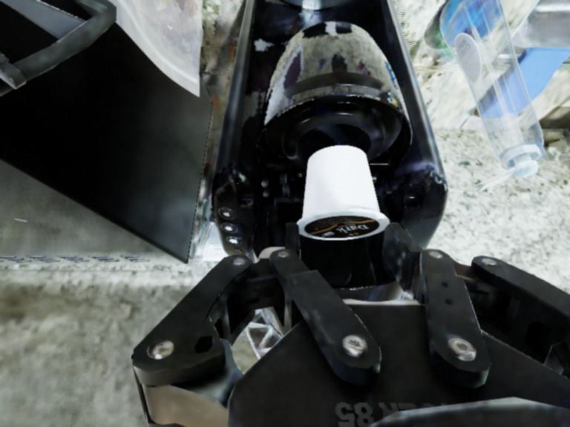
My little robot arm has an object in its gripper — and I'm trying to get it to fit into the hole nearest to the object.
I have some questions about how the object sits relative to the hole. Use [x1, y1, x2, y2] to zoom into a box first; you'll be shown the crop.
[230, 90, 410, 270]
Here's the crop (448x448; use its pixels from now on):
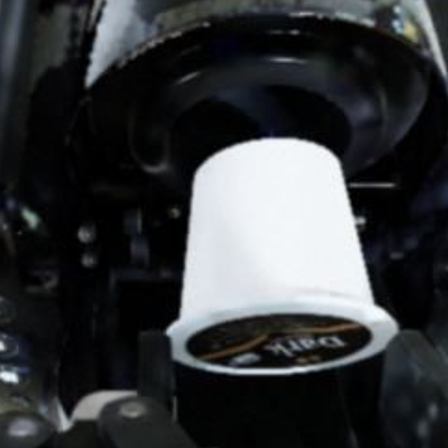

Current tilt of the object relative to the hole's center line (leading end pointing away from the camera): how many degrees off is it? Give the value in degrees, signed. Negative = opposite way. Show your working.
Leading end at (266, 179)
30 mm back along its center line: (273, 291)
If it were straight, that would be at (273, 289)
The difference has a component of 2.4 px farther from the camera
At about 1.75 px/mm, that's 2.4 / 1.75 = 1.4 mm
Its tail end leans asin(1.4 / 30) = 3° that way, so its leading end points closer to the camera
Final answer: -3

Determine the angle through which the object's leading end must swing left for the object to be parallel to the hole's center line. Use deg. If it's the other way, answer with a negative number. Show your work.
Leading end at (266, 179)
30 mm back along its center line: (273, 291)
If it were straight, that would be at (273, 289)
The difference has a component of 0.6 px right
At about 4.37 px/mm, that's 0.6 / 4.37 = 0.1 mm
Its tail end leans asin(0.1 / 30) = 0° that way
Final answer: 0

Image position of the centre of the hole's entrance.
(255, 147)

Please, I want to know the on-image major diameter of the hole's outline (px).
187 px

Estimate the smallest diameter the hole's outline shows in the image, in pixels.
109 px

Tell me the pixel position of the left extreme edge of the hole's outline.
(163, 156)

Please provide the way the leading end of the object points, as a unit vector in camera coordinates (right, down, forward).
[0.00, -0.94, 0.35]

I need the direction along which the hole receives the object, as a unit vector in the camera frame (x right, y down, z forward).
[0.02, -0.92, 0.39]

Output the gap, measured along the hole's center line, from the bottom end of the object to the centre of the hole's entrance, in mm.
9.8 mm

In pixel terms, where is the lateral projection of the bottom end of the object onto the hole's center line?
(257, 180)

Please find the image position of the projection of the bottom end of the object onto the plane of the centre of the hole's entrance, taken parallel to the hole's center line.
(263, 146)
